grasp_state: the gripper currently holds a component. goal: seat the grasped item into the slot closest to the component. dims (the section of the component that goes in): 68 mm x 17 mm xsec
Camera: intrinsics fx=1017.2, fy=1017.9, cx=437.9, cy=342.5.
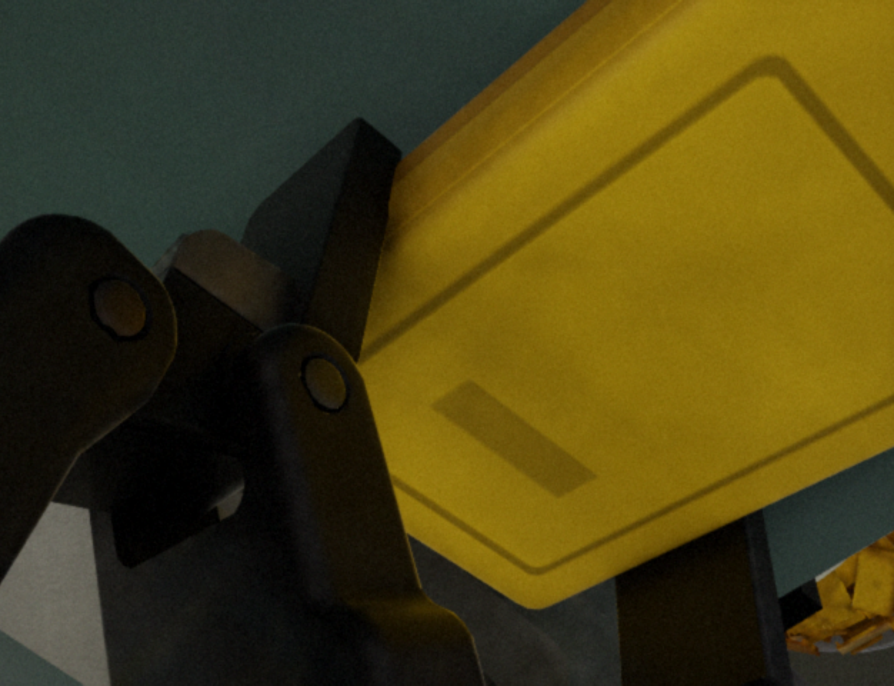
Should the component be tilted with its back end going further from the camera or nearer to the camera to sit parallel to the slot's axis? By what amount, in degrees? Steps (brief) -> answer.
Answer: If it were straight, the component would be seen about 55° from end-on
It's seen about 51° from end-on
Its back end leans 55 - 51 = 4° nearer to the camera, so its leading end points further from the camera
Answer: further, 4°

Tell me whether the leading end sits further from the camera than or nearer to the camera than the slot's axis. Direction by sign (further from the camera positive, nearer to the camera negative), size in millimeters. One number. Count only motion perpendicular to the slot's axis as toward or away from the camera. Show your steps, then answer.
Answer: Leading end at x=378, y=481, slot at x=396, y=574
Gap along the axis ≈ 9.8 mm
Pushed straight in, it lands at x=338, y=516
Its miss has a component of 8.5 px nearer to the camera
Scale that way ≈ 4.04 px/mm
Offset = 8.5 / 4.04 = 2.1 mm
Answer: -2.1

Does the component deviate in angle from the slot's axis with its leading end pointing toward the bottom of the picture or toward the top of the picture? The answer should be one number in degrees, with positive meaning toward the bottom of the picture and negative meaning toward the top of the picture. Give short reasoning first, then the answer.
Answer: Leading end at x=378, y=481
50 mm back along its center line: x=650, y=311
If it were straight, that would be at x=625, y=262
The difference has a component of 54.7 px toward the bottom of the picture
At about 8.11 px/mm, that's 54.7 / 8.11 = 6.7 mm
Its back end leans asin(6.7 / 50) = 8° that way, so its leading end points toward the top of the picture
Answer: -8

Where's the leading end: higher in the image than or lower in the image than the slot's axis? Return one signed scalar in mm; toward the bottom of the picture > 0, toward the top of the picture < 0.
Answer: -12.4

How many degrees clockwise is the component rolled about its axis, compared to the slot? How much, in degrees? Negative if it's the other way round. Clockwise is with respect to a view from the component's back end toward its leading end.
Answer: -12

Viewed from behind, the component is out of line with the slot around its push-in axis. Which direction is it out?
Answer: Counterclockwise
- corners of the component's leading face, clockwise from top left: x=211, y=327, x=527, y=542, x=526, y=617, x=185, y=401
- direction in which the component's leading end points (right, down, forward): [-0.69, 0.48, 0.53]
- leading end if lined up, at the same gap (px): x=438, y=540
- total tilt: 9°
